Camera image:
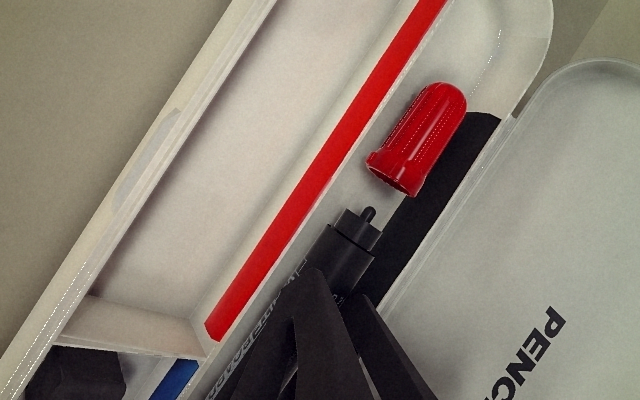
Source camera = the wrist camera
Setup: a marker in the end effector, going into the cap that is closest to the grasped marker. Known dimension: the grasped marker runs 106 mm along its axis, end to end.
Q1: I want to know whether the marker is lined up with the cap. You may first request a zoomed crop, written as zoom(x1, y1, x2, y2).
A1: zoom(310, 140, 470, 300)
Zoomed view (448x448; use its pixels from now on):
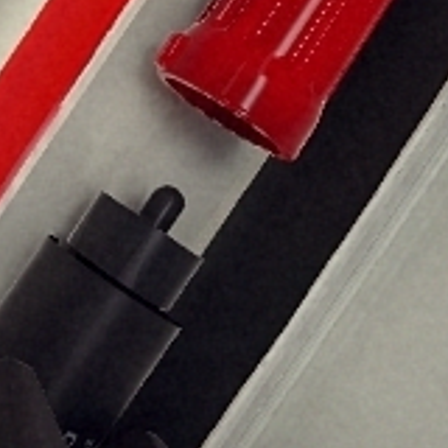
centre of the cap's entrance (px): (222, 115)
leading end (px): (177, 187)
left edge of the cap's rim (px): (164, 77)
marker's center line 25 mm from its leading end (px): (50, 371)
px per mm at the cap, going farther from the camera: 1.1
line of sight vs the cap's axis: 83°
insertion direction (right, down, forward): [0.56, -0.83, -0.02]
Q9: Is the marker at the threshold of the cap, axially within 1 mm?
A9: no
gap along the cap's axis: 9 mm
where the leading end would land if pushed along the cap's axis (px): (224, 119)
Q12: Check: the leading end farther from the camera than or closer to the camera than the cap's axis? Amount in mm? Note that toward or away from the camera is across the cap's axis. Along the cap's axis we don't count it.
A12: Hard to tell from this view: somewhere between 6 mm closer and 5 mm farther. A closer look or another angle would help.
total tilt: 0°
